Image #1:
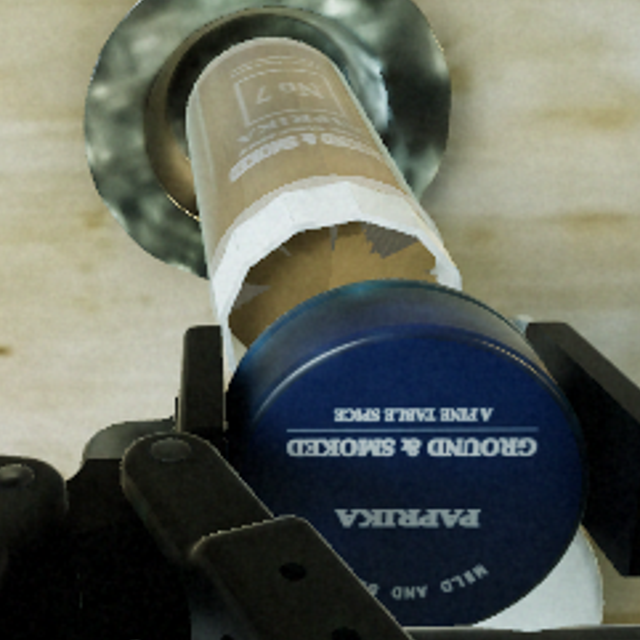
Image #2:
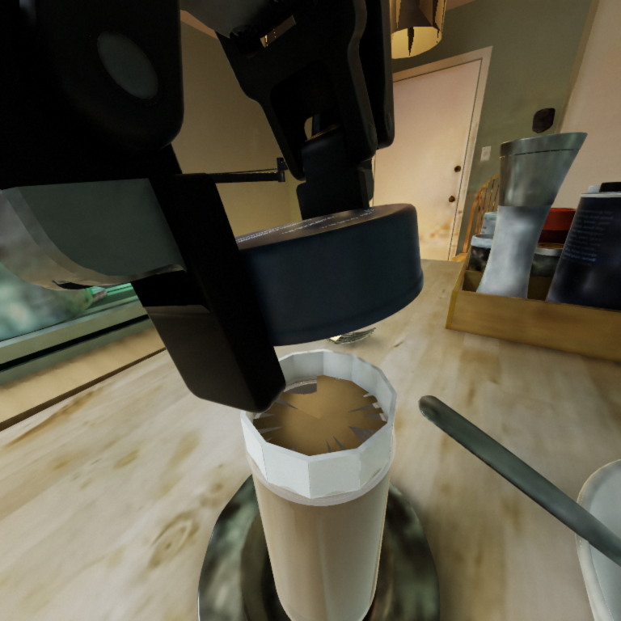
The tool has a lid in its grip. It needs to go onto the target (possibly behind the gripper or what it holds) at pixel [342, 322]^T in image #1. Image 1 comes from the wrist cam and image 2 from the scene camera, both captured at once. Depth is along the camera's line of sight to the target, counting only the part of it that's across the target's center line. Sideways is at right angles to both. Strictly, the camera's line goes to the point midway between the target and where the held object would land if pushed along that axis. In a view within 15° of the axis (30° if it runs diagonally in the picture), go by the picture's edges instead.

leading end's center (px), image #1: [385, 432]
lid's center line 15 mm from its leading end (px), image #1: [406, 488]
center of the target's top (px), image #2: [317, 390]
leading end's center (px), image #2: [311, 292]
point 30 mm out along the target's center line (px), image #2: [313, 296]
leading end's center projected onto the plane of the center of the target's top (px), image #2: [316, 389]
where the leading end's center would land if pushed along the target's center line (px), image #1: [342, 320]

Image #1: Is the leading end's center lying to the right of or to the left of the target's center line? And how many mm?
right, 0.2 mm

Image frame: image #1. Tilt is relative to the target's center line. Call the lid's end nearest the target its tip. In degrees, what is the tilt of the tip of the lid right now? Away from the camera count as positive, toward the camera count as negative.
+9.6°

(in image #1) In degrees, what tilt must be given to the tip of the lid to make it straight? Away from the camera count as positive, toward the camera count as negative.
-9.6°
